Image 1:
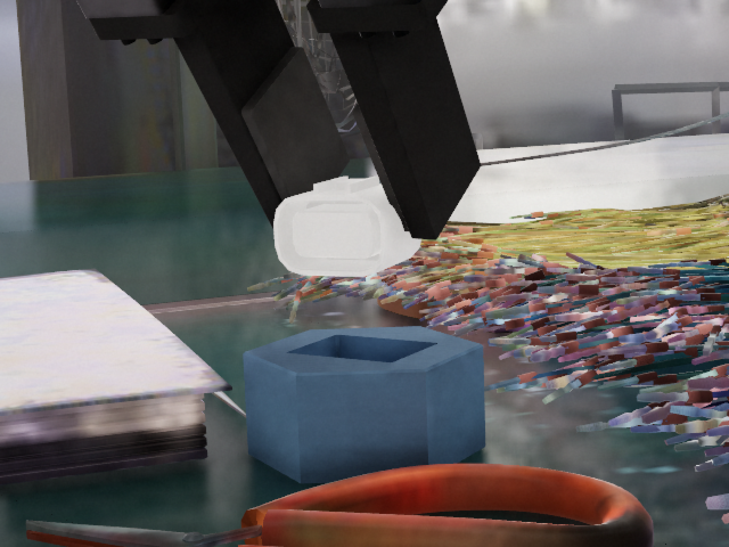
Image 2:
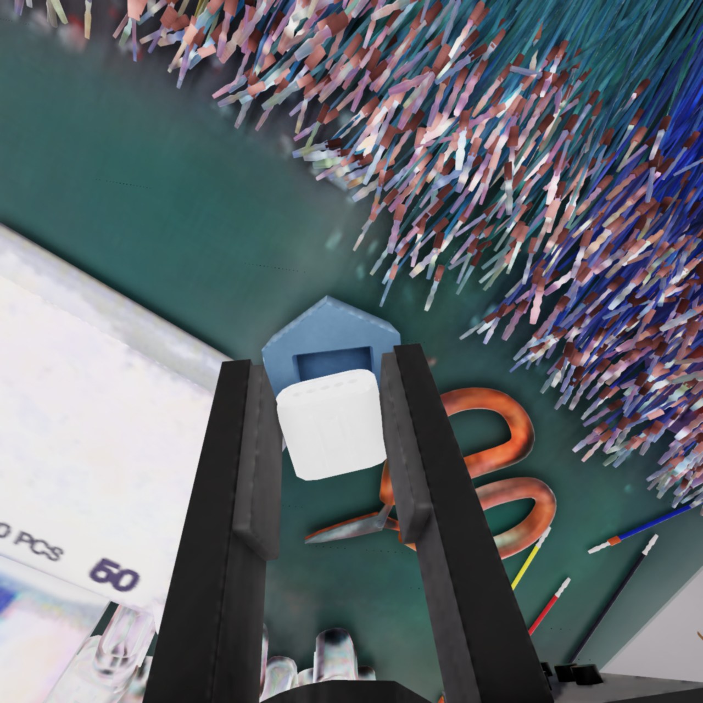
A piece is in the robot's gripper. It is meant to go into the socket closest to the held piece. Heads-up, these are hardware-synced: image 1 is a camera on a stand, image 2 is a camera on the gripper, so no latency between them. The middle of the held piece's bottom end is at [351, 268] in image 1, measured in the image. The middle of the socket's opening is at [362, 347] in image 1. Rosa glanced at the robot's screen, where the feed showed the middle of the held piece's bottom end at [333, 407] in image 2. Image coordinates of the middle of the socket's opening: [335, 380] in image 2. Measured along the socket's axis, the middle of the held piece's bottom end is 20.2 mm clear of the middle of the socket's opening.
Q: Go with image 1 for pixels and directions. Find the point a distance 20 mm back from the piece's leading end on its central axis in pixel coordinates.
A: [347, 186]
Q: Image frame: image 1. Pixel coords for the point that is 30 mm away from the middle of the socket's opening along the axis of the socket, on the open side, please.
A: [358, 227]
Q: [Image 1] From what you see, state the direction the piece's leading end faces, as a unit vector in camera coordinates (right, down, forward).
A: [0.05, 0.98, 0.17]
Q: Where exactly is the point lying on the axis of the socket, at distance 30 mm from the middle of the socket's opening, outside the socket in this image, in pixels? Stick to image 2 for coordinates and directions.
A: [336, 414]
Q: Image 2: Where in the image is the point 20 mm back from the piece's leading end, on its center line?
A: [334, 439]
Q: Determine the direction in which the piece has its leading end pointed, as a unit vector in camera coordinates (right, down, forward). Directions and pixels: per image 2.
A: [-0.06, -0.27, 0.96]
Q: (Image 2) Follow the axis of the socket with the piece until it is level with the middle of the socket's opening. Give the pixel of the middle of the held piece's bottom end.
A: [333, 386]
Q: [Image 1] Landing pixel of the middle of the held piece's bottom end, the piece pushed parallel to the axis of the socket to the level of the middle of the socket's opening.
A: [354, 349]
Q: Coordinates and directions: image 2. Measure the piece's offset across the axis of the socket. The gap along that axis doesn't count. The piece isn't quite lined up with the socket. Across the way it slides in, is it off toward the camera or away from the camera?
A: away
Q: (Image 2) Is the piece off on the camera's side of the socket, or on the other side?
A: the other side
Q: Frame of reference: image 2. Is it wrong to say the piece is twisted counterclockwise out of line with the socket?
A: No
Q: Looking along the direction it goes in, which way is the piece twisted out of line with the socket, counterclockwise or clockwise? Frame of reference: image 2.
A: It's twisted 7° counterclockwise out of line.
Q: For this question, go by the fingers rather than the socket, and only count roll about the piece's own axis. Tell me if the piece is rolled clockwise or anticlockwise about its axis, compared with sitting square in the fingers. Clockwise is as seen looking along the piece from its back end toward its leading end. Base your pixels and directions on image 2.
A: anticlockwise
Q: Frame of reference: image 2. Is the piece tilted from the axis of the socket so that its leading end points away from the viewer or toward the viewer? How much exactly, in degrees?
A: toward, 1°
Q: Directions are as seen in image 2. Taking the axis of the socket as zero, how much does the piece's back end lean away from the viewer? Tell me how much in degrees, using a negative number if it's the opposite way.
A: 1
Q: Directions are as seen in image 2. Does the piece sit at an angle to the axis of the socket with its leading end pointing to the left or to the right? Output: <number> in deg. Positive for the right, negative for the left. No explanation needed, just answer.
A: 0
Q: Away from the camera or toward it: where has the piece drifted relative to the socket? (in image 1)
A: Toward it
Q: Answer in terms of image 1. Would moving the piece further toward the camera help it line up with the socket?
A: No
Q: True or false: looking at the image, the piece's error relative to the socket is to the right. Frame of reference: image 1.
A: False
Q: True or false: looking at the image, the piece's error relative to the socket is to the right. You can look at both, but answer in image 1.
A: False
